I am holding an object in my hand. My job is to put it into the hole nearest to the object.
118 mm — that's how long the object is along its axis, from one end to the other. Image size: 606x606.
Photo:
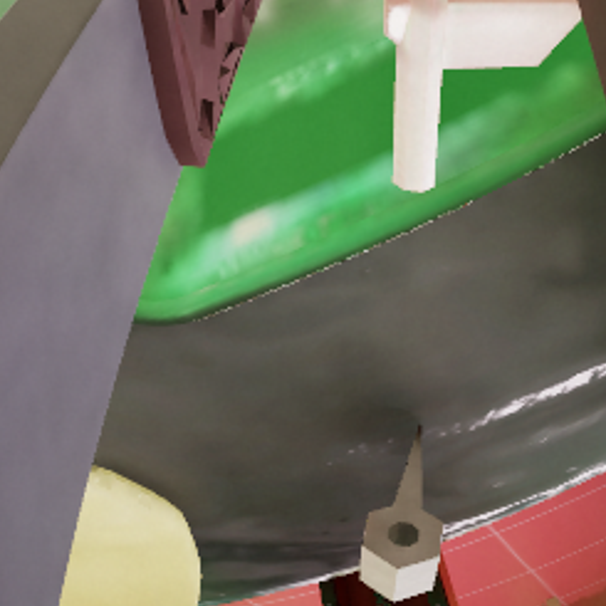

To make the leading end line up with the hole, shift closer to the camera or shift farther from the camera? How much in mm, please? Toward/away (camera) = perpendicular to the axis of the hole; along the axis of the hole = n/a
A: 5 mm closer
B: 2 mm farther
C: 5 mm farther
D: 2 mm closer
C
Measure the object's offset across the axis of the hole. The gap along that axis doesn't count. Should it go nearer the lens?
No
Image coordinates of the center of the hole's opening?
x=403, y=534
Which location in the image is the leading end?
x=413, y=181
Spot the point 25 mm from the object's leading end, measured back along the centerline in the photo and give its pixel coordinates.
x=424, y=32
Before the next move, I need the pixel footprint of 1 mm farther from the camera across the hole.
3.0
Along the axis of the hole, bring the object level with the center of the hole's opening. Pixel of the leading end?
x=380, y=547
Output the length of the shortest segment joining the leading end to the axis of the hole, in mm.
8 mm
